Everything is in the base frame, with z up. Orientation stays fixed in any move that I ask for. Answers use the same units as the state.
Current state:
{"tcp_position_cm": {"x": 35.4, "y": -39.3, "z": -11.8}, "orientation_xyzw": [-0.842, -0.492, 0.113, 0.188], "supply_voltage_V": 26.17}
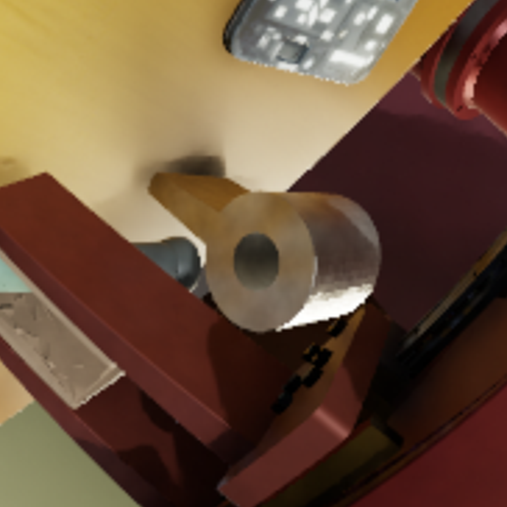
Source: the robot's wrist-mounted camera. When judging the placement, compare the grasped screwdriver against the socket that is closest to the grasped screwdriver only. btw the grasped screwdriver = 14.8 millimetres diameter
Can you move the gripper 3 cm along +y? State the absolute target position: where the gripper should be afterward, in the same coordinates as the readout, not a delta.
{"x": 35.4, "y": -36.3, "z": -11.8}

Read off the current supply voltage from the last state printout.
26.17 V
